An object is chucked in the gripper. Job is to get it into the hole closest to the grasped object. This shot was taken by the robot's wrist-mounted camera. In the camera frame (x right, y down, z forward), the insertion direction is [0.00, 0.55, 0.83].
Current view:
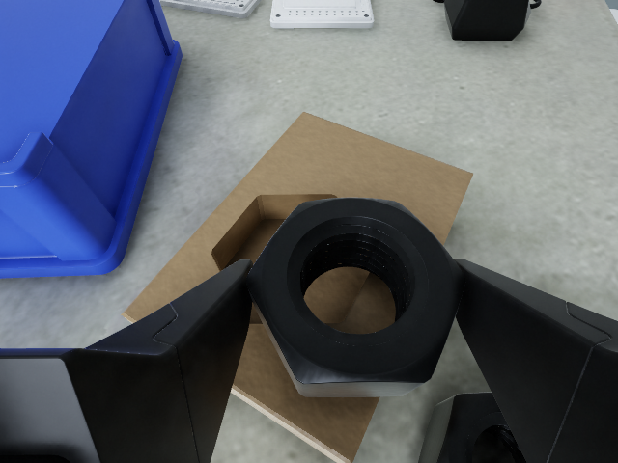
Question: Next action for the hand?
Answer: Shift the object 20 mm to the left and 23 mm away from the viewer. Then guide it straight in.
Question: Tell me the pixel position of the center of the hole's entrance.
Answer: (295, 251)
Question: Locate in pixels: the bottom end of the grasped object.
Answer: (347, 311)
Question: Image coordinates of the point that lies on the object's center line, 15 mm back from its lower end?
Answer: (351, 294)
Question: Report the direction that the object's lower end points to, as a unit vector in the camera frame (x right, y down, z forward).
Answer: [0.00, 0.53, 0.85]
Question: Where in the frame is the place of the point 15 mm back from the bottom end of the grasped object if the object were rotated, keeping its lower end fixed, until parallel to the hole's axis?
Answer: (351, 293)
